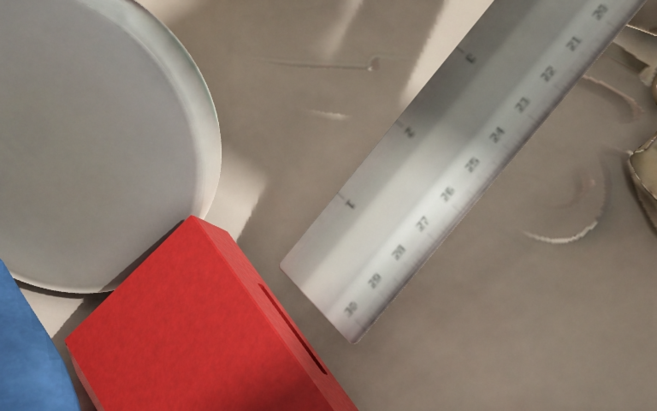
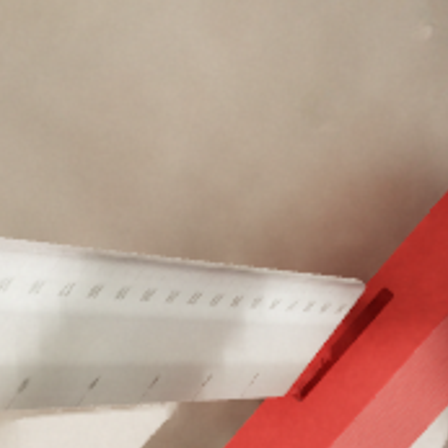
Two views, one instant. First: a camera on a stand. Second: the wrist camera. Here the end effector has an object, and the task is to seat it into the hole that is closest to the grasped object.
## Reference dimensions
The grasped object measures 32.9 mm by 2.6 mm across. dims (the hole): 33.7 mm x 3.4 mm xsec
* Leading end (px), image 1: [314, 305]
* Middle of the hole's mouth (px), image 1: [291, 327]
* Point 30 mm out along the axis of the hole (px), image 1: [370, 253]
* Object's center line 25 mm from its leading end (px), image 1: [372, 235]
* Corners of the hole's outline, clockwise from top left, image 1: [256, 282], [262, 284], [328, 375], [323, 373]
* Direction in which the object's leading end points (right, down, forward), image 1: [-0.63, 0.77, 0.15]
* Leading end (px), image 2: [321, 338]
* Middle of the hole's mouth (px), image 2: [341, 345]
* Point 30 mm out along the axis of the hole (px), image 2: [298, 328]
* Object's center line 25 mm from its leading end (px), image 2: [281, 337]
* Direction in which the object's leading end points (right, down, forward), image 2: [0.58, 0.11, 0.81]
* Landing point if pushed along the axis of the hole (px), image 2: [333, 343]
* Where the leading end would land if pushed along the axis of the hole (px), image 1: [292, 326]

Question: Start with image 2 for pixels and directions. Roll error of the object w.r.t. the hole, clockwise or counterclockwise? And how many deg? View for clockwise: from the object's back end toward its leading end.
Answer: 2° counterclockwise

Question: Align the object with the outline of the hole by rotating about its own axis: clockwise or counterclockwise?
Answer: Clockwise

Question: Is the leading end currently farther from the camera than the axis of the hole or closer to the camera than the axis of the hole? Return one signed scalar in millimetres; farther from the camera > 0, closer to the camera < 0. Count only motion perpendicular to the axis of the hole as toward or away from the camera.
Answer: 2

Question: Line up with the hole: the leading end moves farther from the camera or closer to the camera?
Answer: Closer

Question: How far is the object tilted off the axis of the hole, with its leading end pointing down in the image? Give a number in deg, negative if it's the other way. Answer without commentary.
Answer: -7

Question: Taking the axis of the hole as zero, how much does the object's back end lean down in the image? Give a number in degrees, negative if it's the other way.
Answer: 7

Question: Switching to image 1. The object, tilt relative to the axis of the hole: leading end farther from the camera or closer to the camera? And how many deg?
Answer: 1° farther
